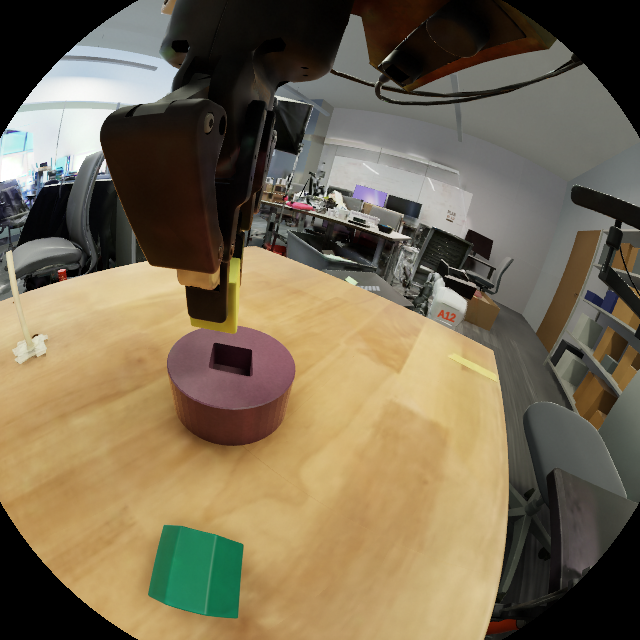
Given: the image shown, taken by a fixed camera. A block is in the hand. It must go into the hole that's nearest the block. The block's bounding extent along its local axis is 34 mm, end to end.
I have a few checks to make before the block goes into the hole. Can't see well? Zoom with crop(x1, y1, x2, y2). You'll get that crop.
crop(170, 260, 290, 380)
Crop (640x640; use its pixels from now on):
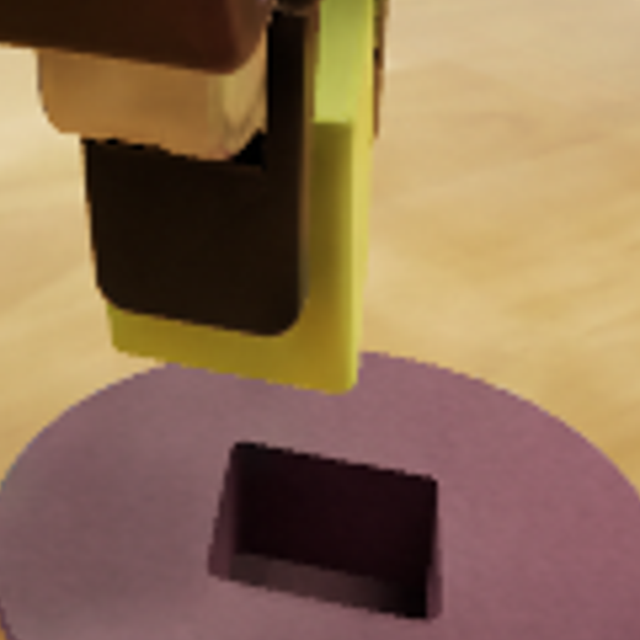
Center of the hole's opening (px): [328, 525]
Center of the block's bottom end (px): [245, 296]
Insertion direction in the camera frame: [-0.23, 0.86, 0.45]
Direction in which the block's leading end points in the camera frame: [-0.21, 0.77, 0.61]
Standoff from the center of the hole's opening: 34.8 mm
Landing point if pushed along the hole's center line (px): [240, 531]
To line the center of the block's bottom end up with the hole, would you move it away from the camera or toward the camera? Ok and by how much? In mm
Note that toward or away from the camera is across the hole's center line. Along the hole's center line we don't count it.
Away, 2.1 mm
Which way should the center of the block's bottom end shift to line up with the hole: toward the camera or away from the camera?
Away
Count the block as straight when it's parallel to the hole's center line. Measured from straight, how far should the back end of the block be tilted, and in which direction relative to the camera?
10°, away from the camera
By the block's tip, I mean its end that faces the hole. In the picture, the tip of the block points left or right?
right
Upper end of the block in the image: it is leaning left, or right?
left
